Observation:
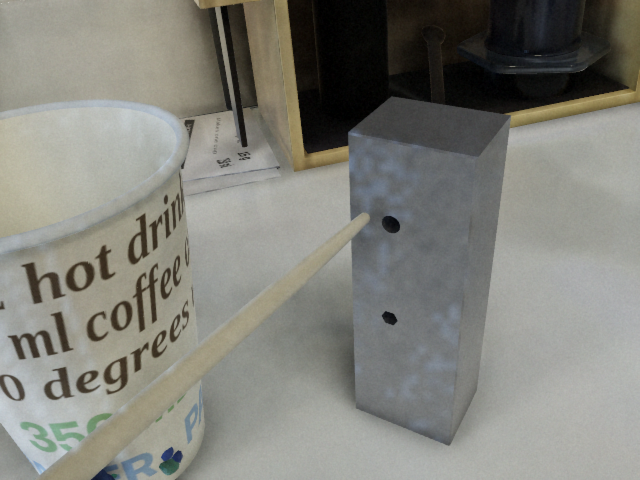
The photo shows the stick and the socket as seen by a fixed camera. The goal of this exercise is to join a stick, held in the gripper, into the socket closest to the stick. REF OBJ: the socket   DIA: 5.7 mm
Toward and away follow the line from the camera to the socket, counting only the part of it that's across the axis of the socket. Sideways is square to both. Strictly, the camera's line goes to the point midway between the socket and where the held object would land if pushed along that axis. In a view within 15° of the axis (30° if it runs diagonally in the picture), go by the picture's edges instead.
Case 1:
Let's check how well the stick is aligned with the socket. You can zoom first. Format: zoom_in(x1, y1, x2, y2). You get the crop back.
zoom_in(320, 180, 420, 280)
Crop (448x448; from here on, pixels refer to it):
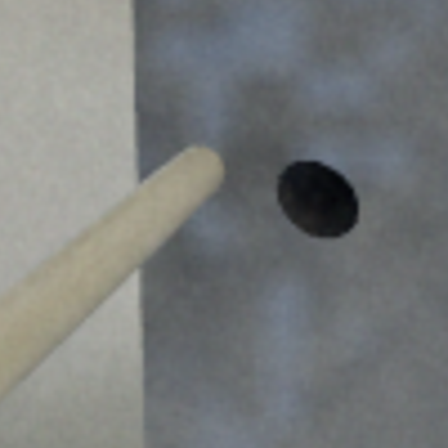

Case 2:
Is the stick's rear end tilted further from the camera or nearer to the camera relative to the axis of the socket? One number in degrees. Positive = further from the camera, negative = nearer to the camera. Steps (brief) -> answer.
If it were straight, the stick would be seen about 41° from end-on
It's seen about 30° from end-on
Its rear end leans 41 - 30 = 11° nearer to the camera, so its leading end points further from the camera
Answer: -11
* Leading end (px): x=202, y=168
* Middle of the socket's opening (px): x=317, y=199
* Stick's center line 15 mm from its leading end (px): x=108, y=250
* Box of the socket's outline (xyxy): [277, 160, 358, 238]
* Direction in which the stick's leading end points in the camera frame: [0.43, -0.35, 0.83]
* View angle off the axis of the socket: 40°
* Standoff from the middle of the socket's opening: 2.9 mm
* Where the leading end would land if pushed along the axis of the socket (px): x=223, y=146
